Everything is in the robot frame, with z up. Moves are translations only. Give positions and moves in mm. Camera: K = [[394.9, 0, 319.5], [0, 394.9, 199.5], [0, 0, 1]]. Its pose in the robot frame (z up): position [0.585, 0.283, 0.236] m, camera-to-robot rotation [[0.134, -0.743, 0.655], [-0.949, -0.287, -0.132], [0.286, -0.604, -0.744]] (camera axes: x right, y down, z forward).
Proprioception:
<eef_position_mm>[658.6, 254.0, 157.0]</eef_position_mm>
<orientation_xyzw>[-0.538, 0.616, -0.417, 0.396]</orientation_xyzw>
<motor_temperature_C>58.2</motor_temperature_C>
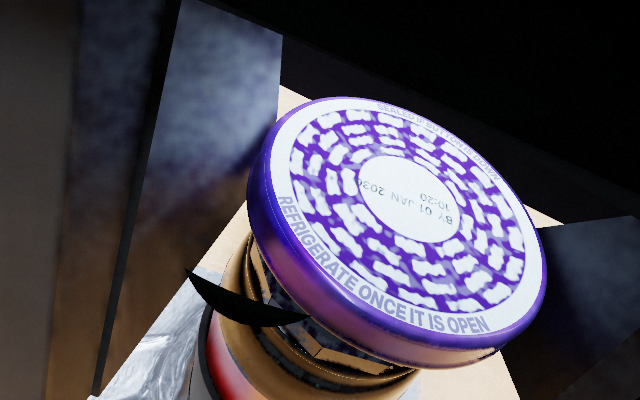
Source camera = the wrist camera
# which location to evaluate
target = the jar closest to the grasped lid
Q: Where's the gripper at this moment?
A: [658.6, 254.0, 157.0]
